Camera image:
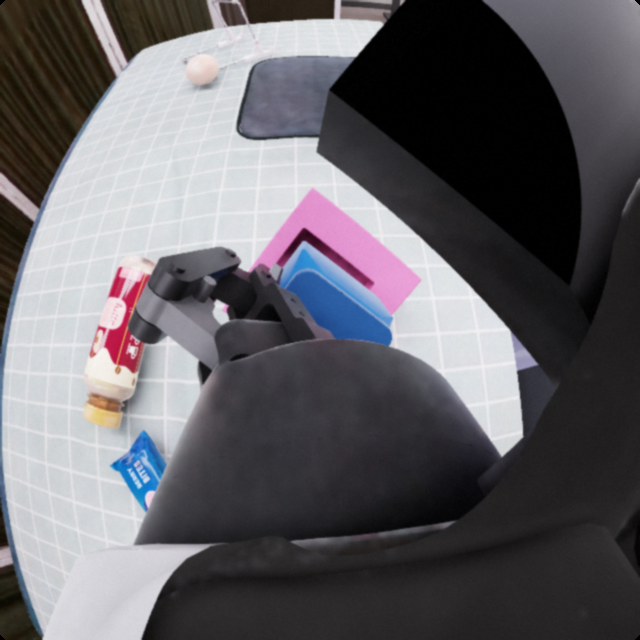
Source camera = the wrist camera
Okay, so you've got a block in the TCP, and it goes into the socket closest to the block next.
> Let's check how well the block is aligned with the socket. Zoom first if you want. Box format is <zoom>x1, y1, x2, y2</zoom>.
<zoom>180, 160, 430, 410</zoom>
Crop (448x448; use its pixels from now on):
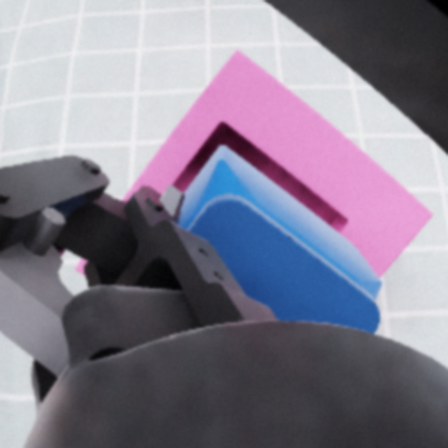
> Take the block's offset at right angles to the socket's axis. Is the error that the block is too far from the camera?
Yes
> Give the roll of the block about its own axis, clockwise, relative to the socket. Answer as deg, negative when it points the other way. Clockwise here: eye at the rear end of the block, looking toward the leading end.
-1
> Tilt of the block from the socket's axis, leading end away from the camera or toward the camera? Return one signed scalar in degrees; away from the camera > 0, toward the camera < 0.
0
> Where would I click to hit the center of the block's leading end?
(238,262)
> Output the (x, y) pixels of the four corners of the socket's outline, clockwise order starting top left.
(221,119), (349,220), (250,338), (123,251)
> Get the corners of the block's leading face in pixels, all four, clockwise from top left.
(221,143), (357,247), (253,367), (121,279)
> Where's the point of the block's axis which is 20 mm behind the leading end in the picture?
(240,282)
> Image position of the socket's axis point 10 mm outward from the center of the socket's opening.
(237,242)
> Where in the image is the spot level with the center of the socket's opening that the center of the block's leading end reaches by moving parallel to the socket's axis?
(235,244)
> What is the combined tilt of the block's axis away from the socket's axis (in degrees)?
1°
